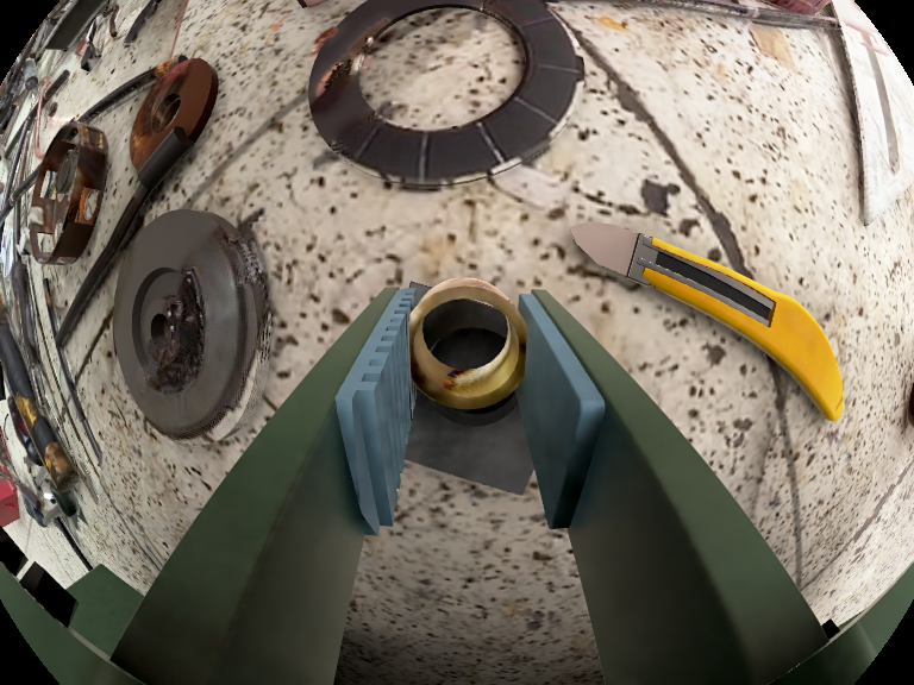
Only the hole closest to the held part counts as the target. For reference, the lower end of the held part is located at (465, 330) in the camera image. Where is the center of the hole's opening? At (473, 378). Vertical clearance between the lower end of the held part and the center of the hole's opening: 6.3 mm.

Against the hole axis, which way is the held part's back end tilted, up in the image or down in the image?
Down
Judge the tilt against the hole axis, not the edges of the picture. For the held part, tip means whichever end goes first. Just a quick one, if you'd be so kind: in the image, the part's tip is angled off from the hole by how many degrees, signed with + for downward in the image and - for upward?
-8°
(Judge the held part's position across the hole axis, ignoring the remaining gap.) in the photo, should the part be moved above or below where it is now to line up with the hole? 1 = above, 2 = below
2
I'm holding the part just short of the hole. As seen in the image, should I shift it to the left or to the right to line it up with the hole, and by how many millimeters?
To the right, 1.7 mm
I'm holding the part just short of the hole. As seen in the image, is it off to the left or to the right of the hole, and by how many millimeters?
To the left, 1.7 mm
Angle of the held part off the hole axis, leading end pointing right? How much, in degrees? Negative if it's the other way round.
-5
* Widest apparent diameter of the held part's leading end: 107 px
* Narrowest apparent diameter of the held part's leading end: 101 px
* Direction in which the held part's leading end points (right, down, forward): [0.01, -0.26, 0.97]
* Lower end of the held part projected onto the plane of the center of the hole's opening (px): (466, 327)
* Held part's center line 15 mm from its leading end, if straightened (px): (460, 337)
